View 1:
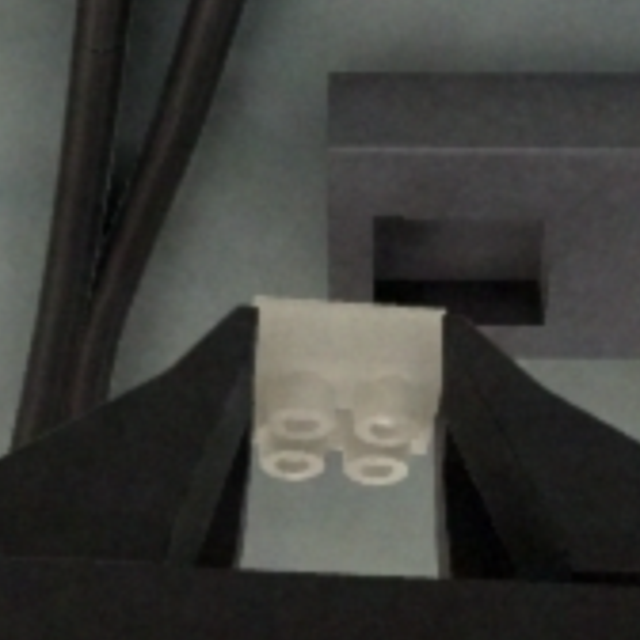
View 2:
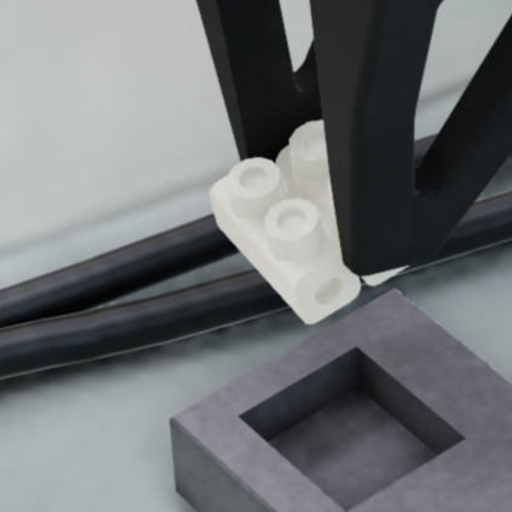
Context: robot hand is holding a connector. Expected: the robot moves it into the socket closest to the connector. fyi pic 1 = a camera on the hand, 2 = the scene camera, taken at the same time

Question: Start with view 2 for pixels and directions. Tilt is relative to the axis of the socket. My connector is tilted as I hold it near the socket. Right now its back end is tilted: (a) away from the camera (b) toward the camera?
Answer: b
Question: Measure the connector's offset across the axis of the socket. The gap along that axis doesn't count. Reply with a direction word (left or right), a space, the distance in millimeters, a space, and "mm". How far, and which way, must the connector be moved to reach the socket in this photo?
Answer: right 3.0 mm
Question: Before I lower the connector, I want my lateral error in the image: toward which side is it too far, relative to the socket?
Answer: The left.
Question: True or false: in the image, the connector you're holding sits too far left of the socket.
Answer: True
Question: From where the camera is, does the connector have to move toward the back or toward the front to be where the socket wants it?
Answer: front
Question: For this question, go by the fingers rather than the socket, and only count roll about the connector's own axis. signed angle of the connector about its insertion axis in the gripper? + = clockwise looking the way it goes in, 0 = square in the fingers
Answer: +4°
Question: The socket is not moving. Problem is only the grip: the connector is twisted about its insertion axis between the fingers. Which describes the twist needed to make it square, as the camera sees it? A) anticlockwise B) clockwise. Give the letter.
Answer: A
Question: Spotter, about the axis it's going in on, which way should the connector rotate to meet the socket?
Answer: Counterclockwise
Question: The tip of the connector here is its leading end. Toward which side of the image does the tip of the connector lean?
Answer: Right
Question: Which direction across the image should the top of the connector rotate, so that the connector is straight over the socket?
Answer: Right
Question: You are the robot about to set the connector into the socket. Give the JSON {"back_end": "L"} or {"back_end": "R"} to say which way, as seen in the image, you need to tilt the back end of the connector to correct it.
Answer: {"back_end": "R"}
